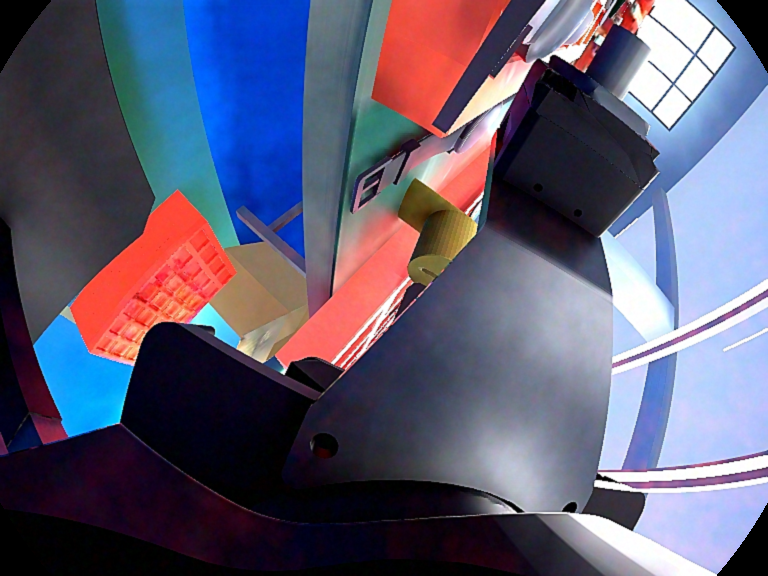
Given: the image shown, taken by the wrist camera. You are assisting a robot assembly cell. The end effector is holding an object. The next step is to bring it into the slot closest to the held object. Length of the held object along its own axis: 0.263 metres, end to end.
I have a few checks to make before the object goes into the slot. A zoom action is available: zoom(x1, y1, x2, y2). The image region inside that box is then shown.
zoom(390, 220, 490, 320)
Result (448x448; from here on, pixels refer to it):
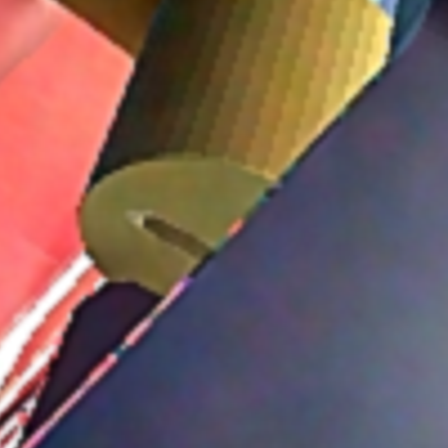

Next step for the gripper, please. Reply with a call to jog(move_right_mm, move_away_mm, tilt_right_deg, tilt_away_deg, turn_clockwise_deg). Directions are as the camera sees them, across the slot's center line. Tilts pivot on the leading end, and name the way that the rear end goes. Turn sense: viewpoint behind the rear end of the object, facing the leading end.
jog(4.4, -1.0, -1, 1, 0)
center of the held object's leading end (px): [164, 302]
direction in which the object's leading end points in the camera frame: [0.33, -0.79, 0.52]
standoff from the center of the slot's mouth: 7.9 mm
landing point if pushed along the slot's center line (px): [181, 251]
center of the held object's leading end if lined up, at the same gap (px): [200, 309]
